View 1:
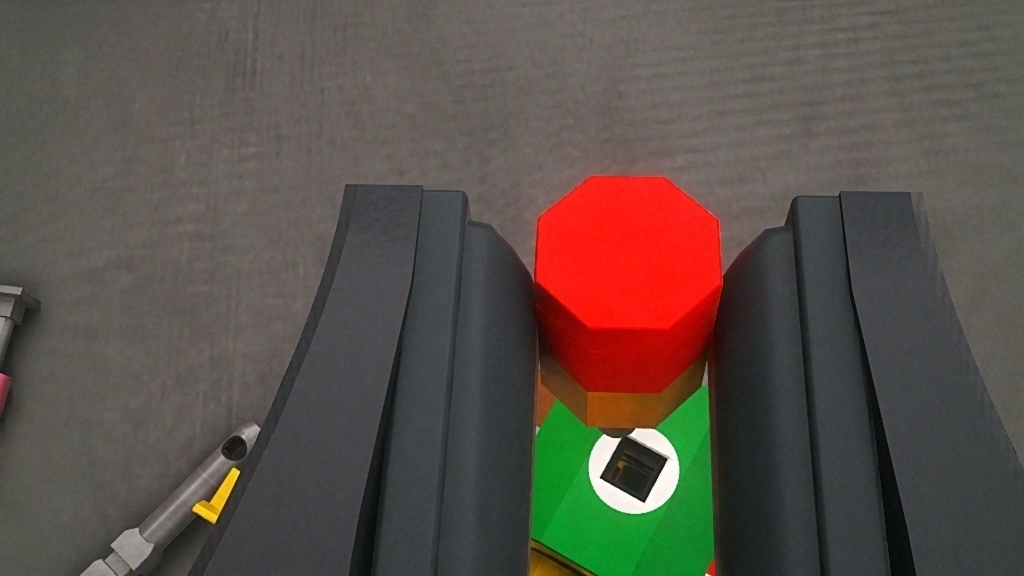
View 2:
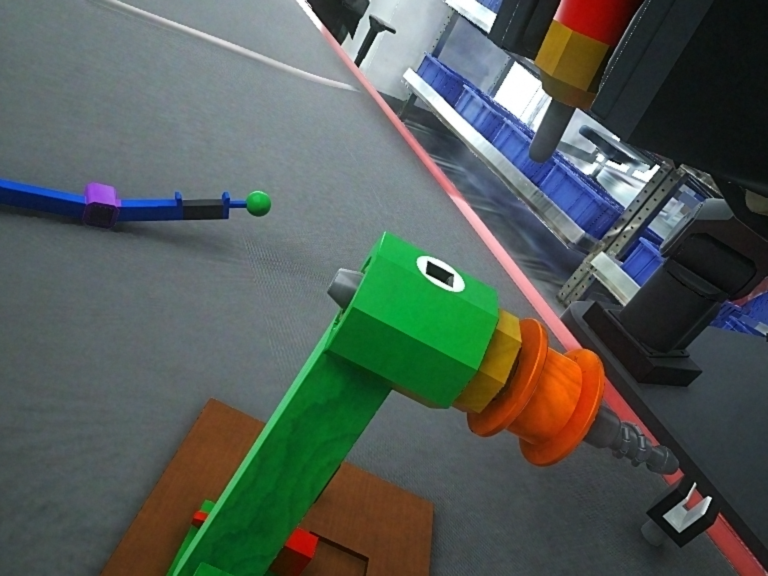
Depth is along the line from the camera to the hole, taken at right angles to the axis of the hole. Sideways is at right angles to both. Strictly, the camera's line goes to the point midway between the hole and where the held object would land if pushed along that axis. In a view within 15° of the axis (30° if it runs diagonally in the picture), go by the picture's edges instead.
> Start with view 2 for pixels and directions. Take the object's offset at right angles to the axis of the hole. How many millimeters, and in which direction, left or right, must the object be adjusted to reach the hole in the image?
4 mm, left

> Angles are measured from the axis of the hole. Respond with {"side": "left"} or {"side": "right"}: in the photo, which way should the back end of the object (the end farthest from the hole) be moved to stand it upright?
{"side": "right"}

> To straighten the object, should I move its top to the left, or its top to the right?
Top to the right

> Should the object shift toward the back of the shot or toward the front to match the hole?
Toward the back

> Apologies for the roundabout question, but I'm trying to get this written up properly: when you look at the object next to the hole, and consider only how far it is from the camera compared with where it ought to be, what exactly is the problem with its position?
It's too close to the camera

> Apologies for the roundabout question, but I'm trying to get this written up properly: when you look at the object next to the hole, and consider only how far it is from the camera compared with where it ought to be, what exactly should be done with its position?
Move it farther from the camera

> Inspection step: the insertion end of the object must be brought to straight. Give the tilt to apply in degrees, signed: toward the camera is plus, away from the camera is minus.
7.0°
